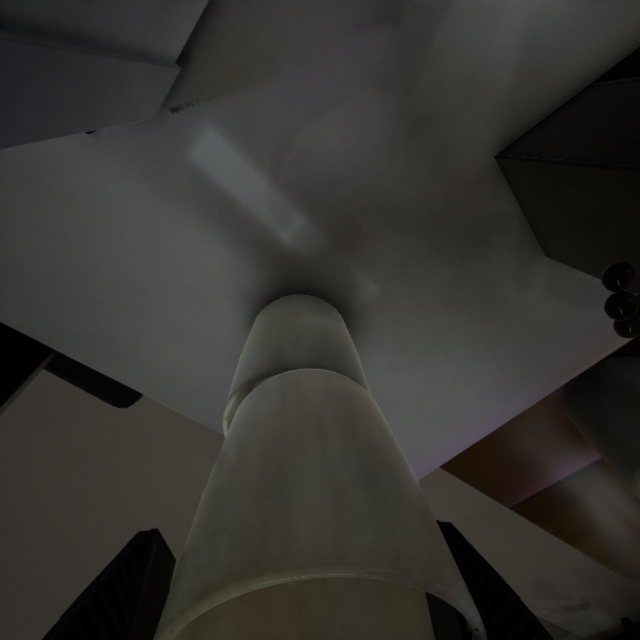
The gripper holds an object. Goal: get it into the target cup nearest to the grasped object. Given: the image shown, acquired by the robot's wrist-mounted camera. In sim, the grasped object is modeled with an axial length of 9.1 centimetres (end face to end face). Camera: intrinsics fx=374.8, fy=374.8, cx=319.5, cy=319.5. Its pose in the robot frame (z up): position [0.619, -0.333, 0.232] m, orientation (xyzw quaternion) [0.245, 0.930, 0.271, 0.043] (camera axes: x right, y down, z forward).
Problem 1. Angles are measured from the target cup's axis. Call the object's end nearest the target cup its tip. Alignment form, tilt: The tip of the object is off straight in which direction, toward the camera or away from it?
The tip is off straight by 8° away from the camera.

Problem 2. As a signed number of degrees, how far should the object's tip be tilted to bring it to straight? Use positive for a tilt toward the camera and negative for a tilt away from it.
+8°

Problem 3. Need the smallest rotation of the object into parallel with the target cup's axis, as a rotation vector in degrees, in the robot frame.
[-7, 4, 0]

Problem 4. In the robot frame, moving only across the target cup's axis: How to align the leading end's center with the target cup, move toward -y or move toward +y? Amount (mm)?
+y, 15.2 mm

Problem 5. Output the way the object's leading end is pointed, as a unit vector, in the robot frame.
[0.08, 0.11, -0.99]

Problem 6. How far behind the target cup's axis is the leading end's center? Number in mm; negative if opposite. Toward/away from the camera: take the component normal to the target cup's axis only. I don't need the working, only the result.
-19.3

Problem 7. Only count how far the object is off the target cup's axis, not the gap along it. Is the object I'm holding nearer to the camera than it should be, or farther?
It's nearer than it should be.

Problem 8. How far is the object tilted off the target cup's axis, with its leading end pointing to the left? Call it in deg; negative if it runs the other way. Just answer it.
1

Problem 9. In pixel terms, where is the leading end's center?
(307, 427)

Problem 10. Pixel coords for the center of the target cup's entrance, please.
(300, 428)

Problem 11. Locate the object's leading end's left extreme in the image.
(236, 430)

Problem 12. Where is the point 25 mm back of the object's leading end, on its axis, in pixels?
(310, 469)

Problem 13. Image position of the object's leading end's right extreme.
(377, 424)

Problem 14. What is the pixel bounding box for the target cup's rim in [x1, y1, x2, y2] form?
[227, 372, 372, 474]

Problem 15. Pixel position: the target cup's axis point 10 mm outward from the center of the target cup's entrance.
(300, 443)

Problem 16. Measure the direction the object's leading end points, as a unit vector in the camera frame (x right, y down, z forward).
[-0.07, -0.40, 0.91]

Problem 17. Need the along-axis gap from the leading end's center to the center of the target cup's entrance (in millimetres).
17.3 mm

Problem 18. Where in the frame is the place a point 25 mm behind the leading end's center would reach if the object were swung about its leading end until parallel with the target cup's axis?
(309, 475)

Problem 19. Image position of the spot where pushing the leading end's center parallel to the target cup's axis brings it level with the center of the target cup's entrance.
(307, 401)

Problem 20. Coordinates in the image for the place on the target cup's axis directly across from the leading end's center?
(300, 455)

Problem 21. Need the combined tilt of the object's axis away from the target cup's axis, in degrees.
8°
